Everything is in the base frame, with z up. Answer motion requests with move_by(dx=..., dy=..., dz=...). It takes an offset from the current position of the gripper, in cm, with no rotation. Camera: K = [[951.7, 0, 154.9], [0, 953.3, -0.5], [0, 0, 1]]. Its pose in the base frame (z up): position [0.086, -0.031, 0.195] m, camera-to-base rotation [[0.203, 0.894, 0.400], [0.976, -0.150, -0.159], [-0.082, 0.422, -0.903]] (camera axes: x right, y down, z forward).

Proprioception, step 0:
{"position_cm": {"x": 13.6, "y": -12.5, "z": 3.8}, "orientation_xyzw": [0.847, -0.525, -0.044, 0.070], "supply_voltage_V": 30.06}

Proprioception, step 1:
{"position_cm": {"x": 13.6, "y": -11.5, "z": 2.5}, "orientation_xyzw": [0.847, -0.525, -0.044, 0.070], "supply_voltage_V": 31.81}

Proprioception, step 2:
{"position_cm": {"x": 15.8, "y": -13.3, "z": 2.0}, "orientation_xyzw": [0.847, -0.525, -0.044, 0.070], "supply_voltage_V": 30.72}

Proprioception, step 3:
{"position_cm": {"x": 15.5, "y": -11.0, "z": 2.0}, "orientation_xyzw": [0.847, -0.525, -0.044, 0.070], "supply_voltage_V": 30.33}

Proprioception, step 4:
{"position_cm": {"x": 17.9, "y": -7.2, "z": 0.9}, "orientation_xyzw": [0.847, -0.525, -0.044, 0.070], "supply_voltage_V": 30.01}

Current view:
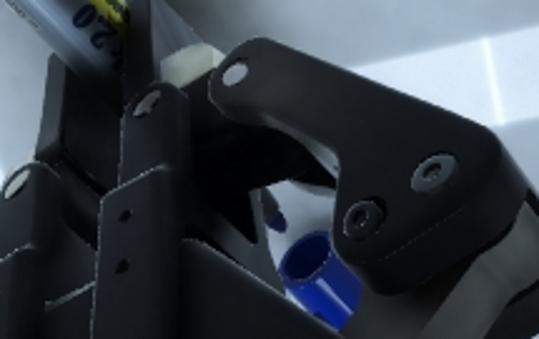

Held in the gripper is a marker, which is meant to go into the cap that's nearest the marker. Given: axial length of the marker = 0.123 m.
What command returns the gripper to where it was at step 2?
move_by(dx=-2.1, dy=-6.1, dz=1.1)
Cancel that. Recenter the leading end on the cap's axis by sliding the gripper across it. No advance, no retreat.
move_by(dx=0.1, dy=-0.1, dz=-0.2)
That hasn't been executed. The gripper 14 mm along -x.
move_by(dx=-1.4, dy=0.0, dz=0.0)
